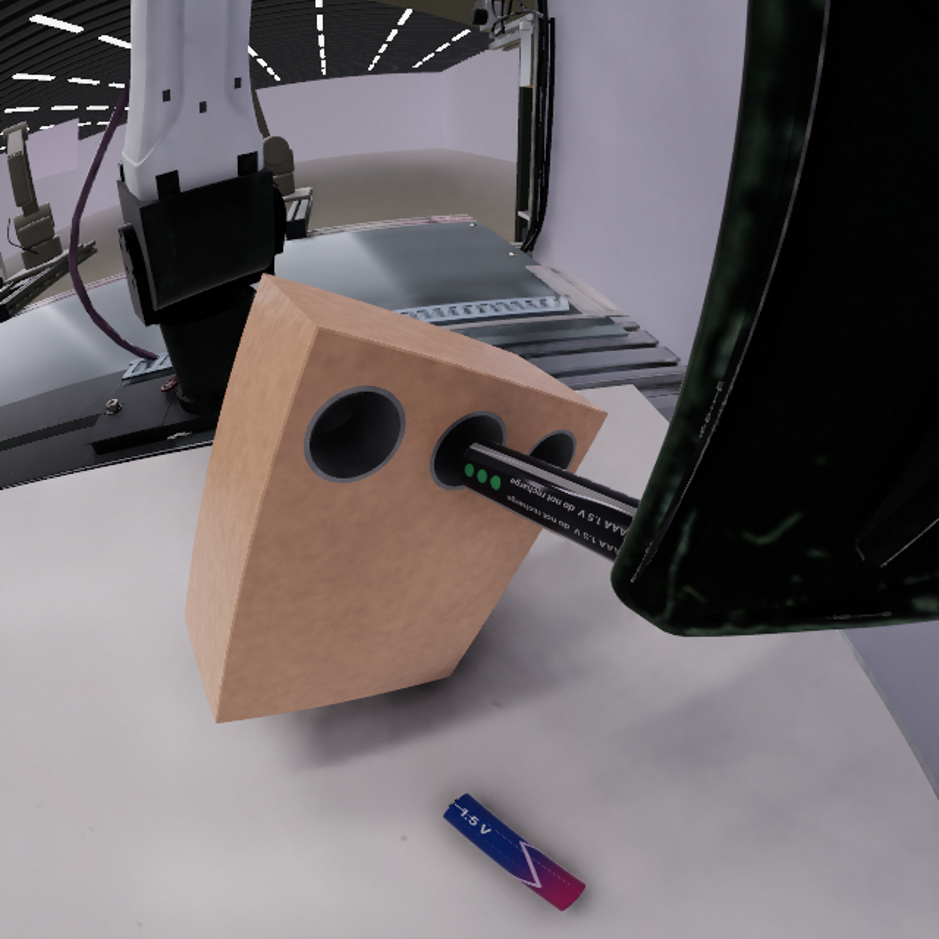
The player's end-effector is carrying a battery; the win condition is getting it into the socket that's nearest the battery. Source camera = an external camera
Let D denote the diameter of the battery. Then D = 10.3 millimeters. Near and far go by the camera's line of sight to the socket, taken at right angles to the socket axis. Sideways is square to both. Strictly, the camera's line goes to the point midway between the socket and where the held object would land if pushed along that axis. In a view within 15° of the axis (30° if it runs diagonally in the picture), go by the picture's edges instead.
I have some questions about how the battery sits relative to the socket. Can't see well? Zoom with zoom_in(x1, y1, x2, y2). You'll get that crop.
zoom_in(390, 370, 710, 690)
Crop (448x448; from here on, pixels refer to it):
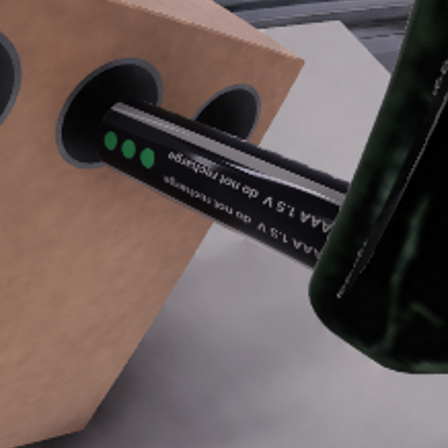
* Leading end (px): [123, 133]
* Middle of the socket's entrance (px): [111, 115]
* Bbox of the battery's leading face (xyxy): [93, 96, 150, 168]
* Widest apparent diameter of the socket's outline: 116 px
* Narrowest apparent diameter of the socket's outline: 76 px
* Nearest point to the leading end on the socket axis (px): [125, 128]
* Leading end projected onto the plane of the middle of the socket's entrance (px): [108, 119]

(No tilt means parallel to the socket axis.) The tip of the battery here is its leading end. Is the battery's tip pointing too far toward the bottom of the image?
Yes
